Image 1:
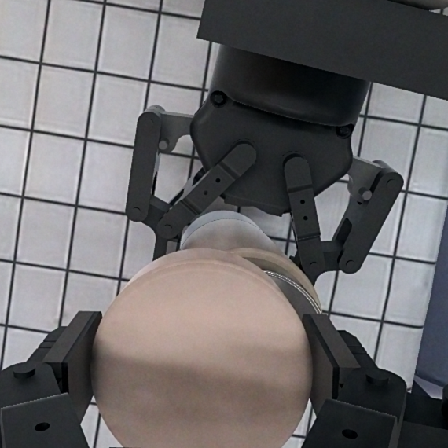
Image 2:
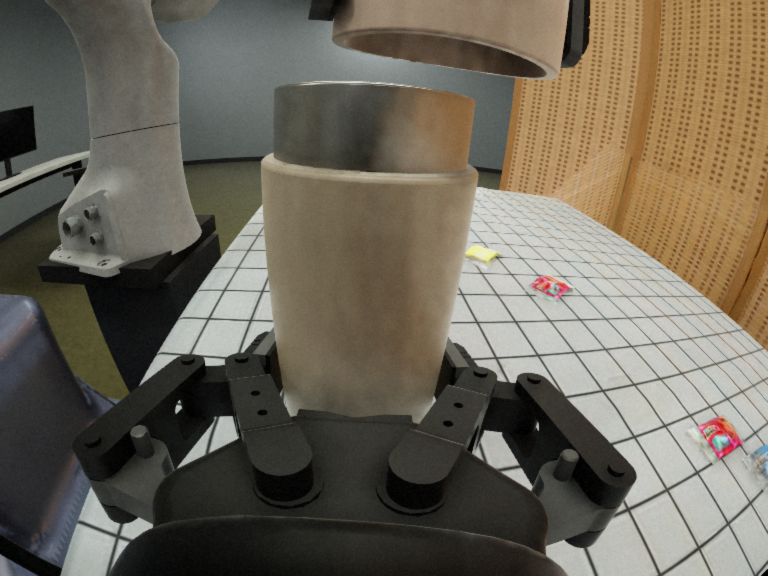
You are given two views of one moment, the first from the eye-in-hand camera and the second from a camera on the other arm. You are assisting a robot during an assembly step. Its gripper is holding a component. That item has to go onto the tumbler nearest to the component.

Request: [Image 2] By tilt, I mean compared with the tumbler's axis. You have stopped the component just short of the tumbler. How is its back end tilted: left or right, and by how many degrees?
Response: Right, 2°

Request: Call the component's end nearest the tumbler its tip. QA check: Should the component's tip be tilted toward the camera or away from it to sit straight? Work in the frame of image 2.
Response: The tip should be tilted 2° toward the camera.

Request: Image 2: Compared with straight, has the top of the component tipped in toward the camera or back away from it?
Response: It has tipped 2 degrees in toward the camera.

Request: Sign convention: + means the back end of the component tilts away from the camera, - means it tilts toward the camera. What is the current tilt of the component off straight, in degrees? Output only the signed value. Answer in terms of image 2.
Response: -2

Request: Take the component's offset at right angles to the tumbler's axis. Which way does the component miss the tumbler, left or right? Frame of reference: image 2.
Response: right

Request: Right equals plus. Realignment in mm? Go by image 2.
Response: -18.9 mm
